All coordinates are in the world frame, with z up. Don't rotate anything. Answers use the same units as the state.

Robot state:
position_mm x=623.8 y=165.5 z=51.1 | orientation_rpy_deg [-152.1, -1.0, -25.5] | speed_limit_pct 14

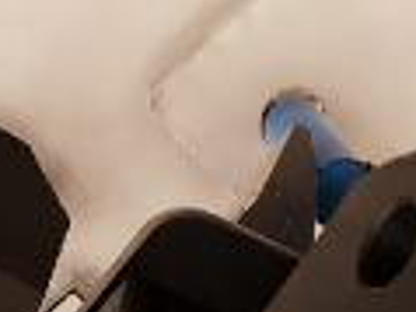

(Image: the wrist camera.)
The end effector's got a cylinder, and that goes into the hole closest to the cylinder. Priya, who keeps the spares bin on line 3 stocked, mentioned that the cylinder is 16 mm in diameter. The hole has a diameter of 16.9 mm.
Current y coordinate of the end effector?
165.5

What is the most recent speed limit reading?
14%
